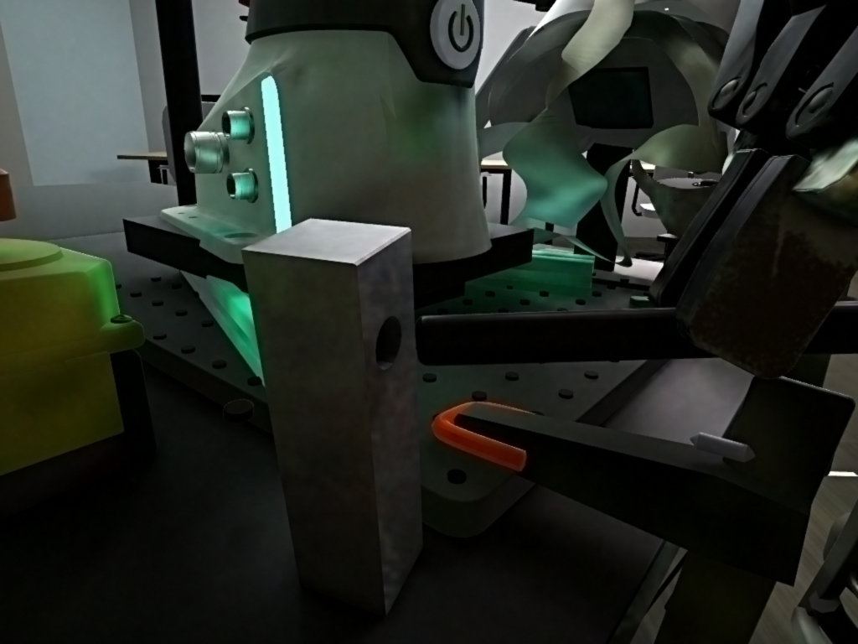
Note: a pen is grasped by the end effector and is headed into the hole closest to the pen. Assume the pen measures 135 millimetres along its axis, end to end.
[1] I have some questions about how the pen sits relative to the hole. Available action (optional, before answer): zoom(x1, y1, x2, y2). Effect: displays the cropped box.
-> zoom(330, 220, 640, 530)
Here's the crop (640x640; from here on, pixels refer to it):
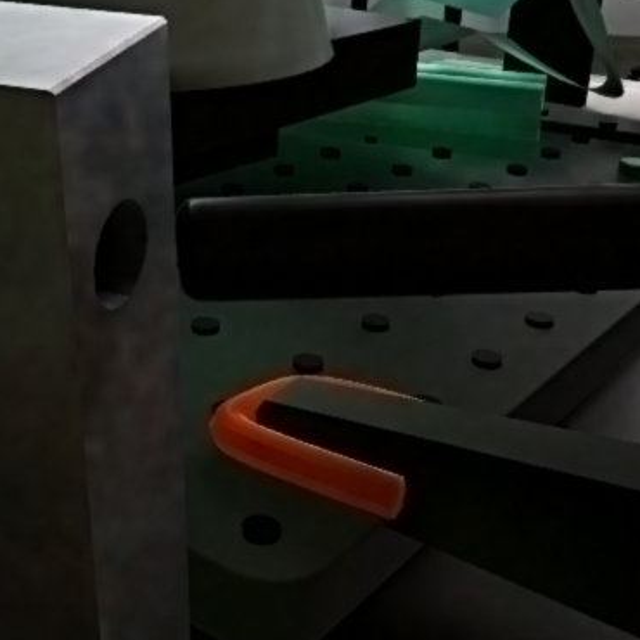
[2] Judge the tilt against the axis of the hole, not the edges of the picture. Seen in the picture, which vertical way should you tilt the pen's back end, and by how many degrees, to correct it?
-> Down, 12°
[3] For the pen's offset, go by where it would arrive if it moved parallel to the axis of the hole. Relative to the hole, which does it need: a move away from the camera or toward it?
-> toward
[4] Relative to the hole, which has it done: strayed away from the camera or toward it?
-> away
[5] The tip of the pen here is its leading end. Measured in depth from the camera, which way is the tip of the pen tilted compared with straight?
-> Toward the camera
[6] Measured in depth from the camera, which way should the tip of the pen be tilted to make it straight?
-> Away from the camera
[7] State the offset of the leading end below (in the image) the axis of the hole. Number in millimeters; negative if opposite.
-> -1.3
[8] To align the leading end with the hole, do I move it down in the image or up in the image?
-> Down
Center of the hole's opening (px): (121, 253)
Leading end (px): (177, 250)
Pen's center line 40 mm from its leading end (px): (575, 236)
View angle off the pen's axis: 86 degrees
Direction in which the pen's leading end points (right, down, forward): [-1.00, 0.04, 0.05]
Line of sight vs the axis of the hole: 65 degrees
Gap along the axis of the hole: 5.1 mm
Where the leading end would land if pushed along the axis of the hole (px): (132, 242)
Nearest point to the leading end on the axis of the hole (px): (166, 261)
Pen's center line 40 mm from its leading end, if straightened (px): (586, 321)
